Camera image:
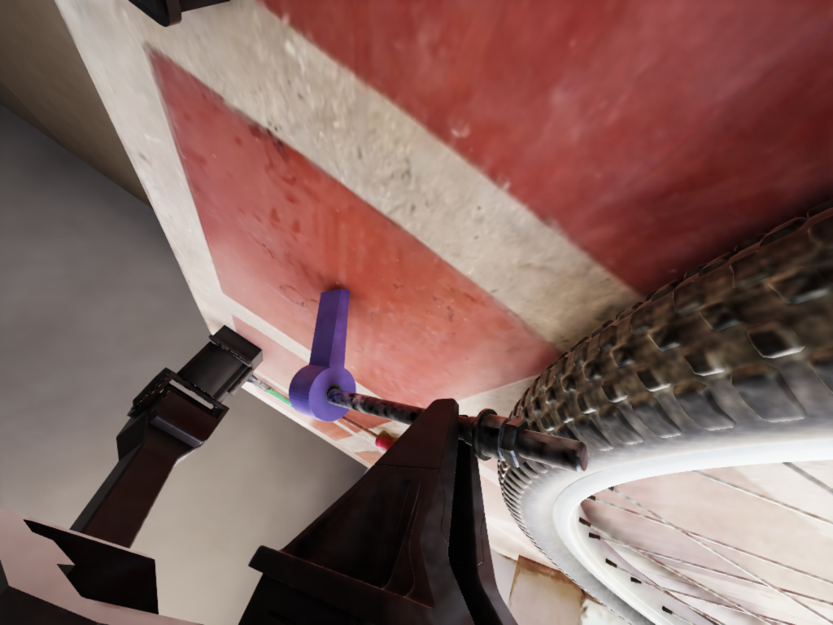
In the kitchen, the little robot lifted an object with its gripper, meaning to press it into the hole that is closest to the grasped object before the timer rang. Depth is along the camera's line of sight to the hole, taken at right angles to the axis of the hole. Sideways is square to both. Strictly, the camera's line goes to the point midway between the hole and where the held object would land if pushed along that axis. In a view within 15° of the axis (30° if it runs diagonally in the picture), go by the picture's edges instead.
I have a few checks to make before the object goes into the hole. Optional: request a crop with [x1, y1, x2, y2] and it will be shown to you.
[270, 340, 370, 440]
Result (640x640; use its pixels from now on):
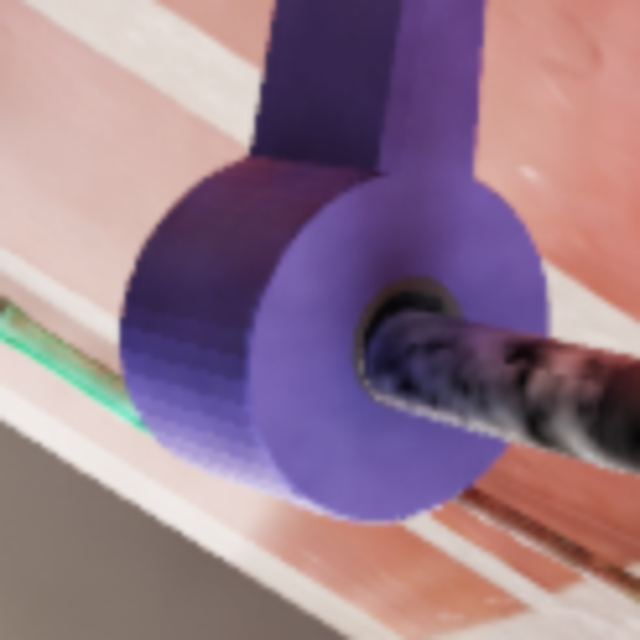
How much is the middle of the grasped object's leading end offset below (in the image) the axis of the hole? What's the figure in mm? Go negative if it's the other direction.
+2
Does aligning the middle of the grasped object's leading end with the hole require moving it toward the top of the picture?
Yes
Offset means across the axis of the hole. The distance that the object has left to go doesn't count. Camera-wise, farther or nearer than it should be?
Nearer
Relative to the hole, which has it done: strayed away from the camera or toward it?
toward
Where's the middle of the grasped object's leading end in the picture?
(398, 356)
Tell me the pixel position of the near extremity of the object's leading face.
(358, 347)
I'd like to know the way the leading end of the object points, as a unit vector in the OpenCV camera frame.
[-0.73, 0.05, 0.69]
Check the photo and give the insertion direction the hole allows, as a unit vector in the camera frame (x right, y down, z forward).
[-0.73, 0.05, 0.68]
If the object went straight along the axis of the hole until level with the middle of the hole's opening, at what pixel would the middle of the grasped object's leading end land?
(391, 354)
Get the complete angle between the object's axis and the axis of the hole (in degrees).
1
